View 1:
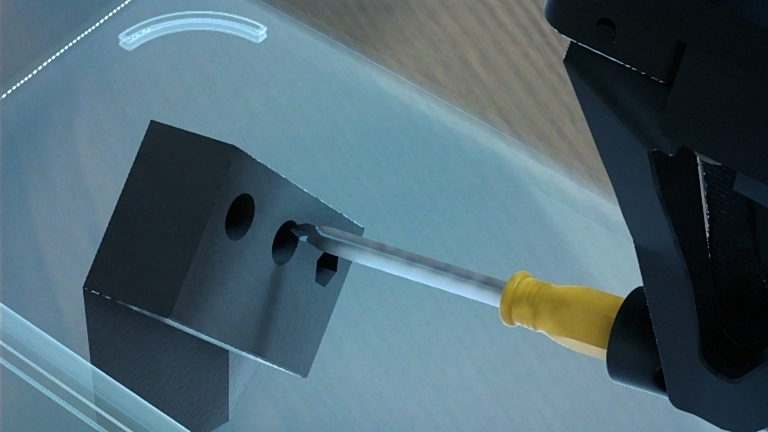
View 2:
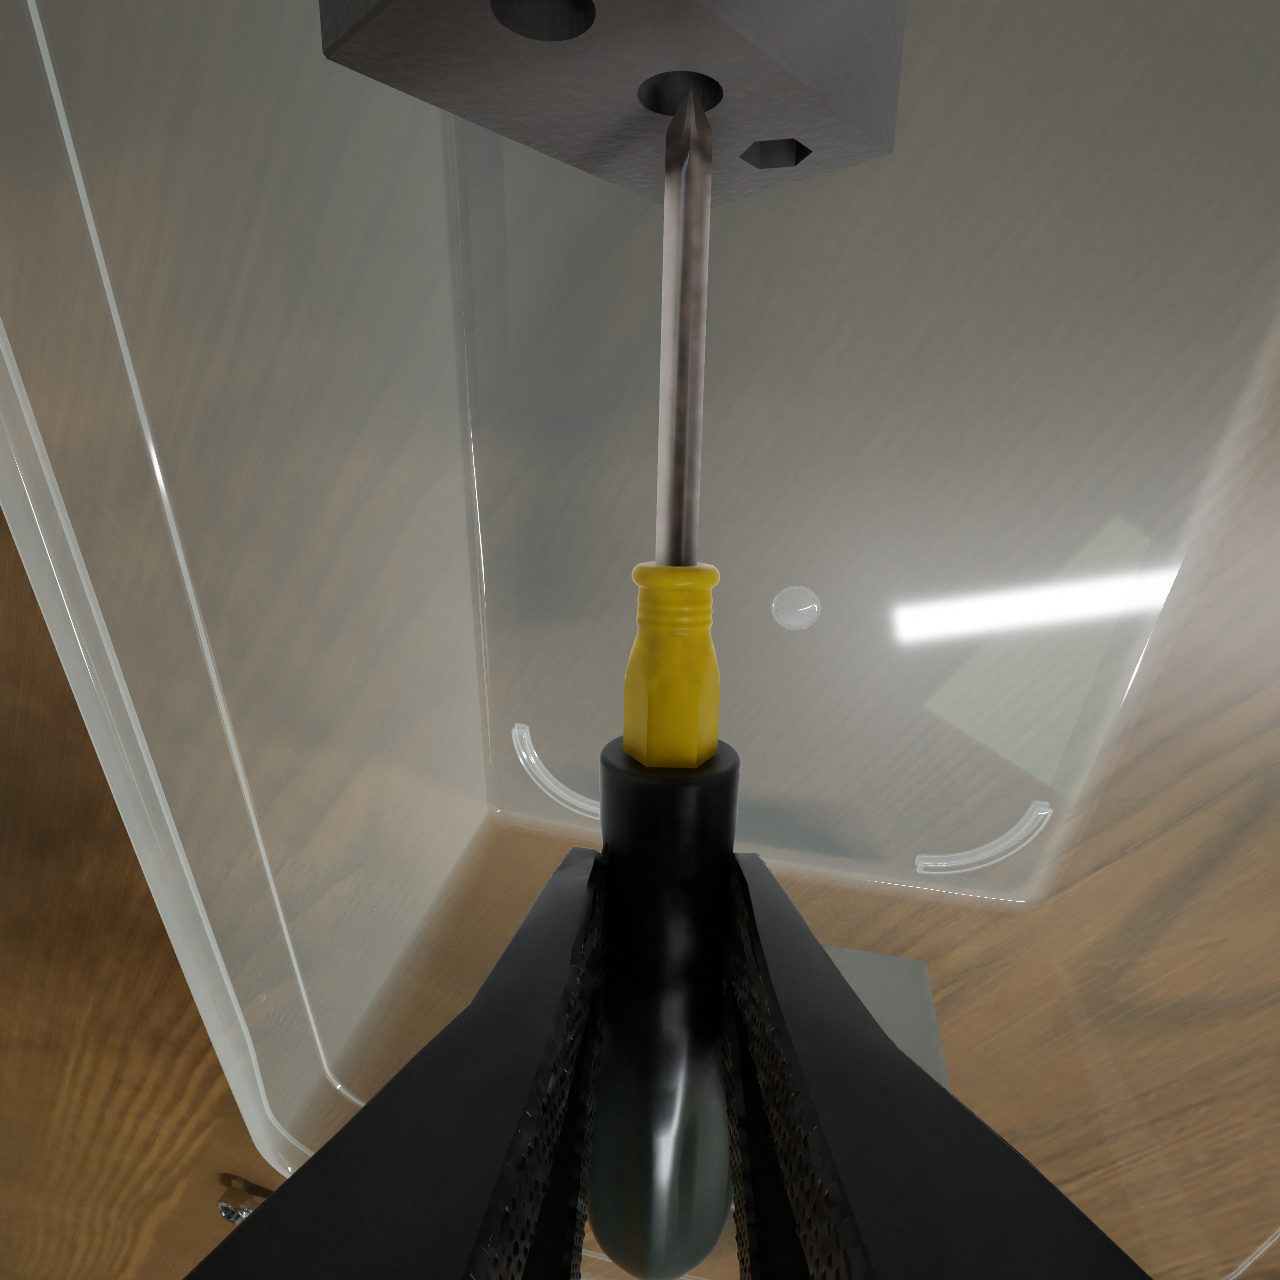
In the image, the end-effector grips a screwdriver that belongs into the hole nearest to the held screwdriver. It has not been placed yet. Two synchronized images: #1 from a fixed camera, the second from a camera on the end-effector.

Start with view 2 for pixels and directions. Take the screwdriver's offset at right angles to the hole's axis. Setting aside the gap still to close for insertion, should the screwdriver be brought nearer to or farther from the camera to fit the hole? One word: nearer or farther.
farther
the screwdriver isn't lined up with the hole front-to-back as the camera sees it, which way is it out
forward, toward the camera
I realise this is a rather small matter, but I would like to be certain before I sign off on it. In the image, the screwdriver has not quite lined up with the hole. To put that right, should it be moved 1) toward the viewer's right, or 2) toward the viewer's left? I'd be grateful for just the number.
2
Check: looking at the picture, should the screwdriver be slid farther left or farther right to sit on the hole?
Farther left
